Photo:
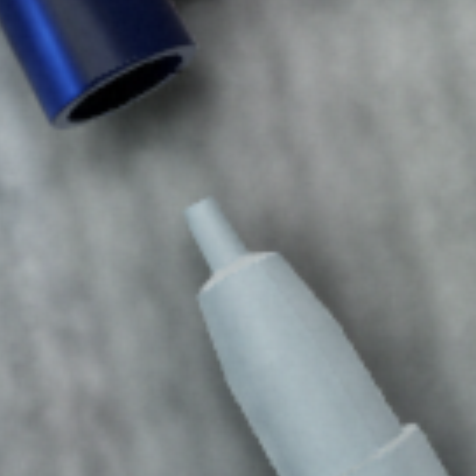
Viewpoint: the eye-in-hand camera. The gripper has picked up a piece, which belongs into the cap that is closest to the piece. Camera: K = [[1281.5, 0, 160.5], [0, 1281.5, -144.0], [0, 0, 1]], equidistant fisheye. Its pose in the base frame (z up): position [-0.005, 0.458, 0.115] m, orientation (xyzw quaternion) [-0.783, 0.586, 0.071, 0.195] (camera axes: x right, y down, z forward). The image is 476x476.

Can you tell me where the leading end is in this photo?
(197, 204)
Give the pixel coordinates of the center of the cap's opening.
(125, 88)
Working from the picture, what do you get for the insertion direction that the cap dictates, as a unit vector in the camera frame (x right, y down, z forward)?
[-0.48, -0.80, 0.35]
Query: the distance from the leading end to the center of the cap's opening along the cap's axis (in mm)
11.8 mm
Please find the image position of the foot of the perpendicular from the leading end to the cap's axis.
(191, 204)
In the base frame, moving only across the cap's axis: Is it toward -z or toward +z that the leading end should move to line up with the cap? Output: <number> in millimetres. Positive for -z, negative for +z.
-2.3
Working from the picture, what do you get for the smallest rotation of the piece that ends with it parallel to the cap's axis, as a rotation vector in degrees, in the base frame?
[0, 0, 0]
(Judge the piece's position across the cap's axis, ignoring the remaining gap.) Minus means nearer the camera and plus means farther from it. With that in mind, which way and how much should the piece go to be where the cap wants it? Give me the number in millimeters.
-2.2 mm
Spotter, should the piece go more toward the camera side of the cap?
Yes
